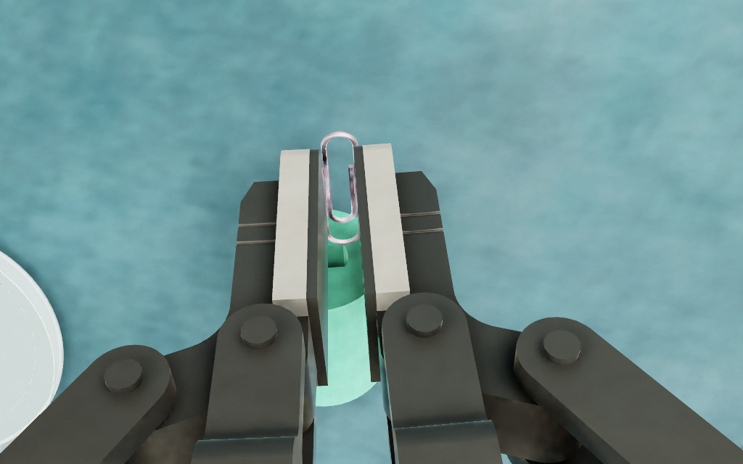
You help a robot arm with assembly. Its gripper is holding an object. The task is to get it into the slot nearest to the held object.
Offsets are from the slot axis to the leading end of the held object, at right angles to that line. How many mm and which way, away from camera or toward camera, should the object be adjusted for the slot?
2 mm toward the camera.
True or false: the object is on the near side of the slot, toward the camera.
False
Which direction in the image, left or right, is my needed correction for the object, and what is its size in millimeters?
Left, 6 mm
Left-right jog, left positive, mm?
6 mm
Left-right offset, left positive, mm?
-6 mm
